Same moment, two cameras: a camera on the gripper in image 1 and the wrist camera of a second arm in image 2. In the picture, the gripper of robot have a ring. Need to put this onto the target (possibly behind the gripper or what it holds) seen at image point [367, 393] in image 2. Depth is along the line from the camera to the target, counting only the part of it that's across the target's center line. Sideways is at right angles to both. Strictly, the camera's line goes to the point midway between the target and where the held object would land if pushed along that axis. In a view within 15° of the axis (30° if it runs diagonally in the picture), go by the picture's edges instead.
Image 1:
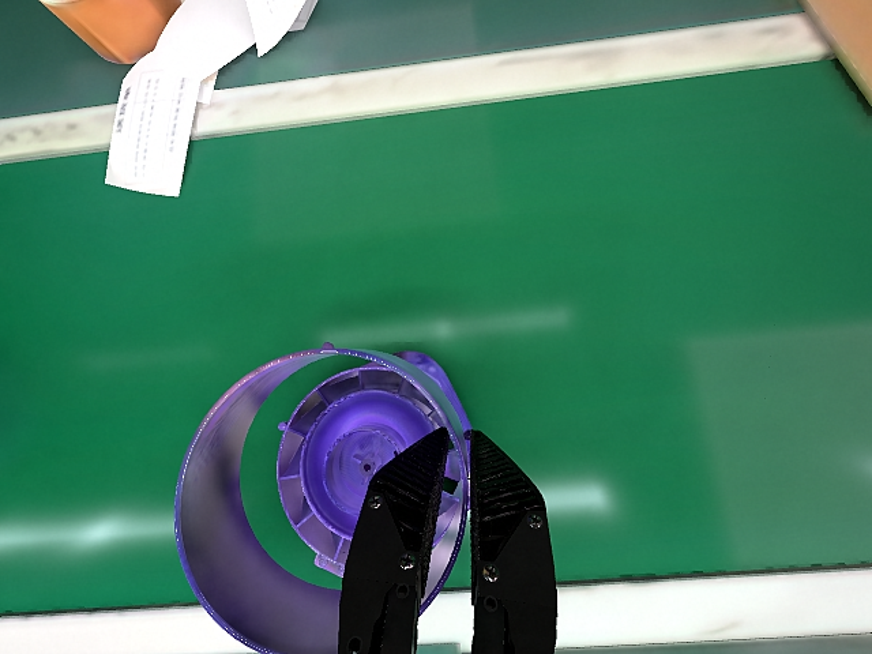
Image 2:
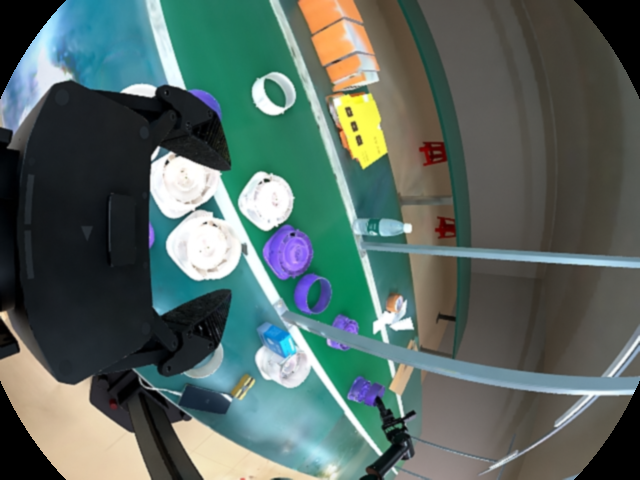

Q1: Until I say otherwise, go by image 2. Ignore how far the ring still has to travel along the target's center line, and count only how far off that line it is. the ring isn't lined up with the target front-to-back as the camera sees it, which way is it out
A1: back, away from the camera

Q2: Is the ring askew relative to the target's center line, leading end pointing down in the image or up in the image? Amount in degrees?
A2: 1.1° up

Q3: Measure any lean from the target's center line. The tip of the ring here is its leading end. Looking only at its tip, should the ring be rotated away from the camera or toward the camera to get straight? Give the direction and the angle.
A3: Away from the camera, 3.8°

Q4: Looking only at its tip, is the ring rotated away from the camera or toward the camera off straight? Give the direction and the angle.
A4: Toward the camera, 3.8°
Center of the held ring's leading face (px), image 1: [352, 464]
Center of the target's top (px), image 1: [362, 471]
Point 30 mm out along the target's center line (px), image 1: [345, 487]
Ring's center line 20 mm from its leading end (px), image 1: [342, 474]
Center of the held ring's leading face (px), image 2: [371, 393]
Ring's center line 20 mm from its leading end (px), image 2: [374, 394]
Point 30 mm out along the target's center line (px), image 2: [372, 395]
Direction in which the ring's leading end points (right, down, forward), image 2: [-0.76, -0.11, 0.64]
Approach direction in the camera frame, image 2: [-0.74, -0.05, 0.67]
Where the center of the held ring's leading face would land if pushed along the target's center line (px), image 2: [368, 391]
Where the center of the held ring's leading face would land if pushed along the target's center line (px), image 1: [361, 457]
